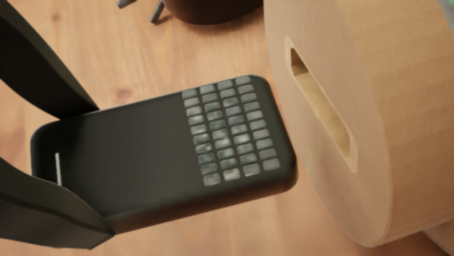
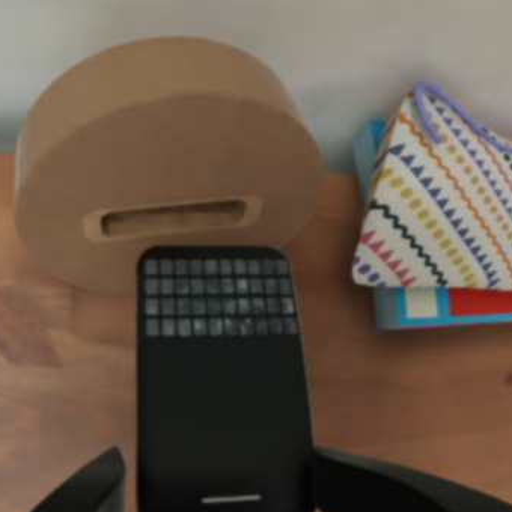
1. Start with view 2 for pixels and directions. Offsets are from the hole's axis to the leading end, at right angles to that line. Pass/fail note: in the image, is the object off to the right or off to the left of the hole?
Off to the right
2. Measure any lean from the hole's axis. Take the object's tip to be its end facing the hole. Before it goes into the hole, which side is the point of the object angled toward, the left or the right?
It's angled toward the right.
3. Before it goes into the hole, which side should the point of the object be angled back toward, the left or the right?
It should be angled back toward the left.
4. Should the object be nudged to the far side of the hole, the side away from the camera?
Yes
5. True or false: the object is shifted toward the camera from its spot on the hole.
True
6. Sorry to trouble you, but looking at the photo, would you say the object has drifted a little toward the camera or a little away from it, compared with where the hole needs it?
toward
